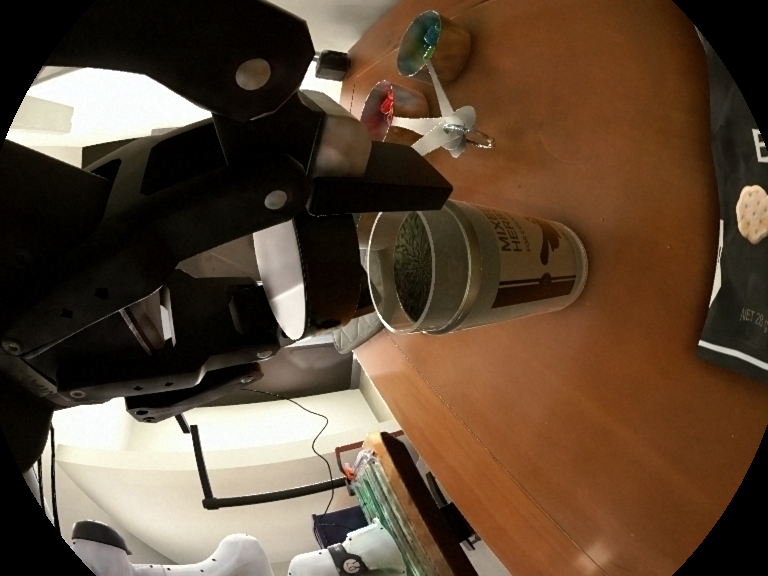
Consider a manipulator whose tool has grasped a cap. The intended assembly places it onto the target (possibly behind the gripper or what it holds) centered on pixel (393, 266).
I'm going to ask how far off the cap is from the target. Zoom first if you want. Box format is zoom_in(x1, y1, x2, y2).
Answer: zoom_in(150, 50, 490, 390)
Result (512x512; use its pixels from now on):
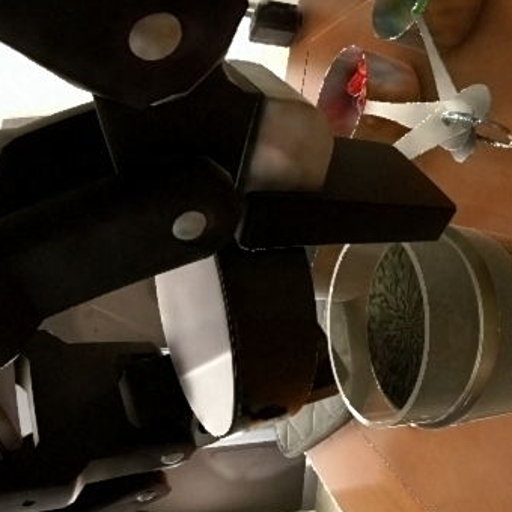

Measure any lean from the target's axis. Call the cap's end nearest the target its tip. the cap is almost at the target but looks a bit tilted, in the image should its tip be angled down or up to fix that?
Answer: its tip should be angled down.

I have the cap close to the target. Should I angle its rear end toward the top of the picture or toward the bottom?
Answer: Top
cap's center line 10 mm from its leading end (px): [197, 309]
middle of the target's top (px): [367, 325]
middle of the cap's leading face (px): [250, 298]
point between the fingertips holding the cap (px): [370, 283]
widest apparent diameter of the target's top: 205 px
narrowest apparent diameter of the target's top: 101 px
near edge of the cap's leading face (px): [315, 287]

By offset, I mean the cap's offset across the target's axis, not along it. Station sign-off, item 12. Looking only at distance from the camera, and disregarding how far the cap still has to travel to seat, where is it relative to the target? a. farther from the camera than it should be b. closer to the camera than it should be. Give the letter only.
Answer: a

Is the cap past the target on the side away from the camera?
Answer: Yes
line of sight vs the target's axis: 61°

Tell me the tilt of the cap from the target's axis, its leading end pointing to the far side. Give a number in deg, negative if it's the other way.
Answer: 11
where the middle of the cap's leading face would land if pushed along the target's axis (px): [361, 299]
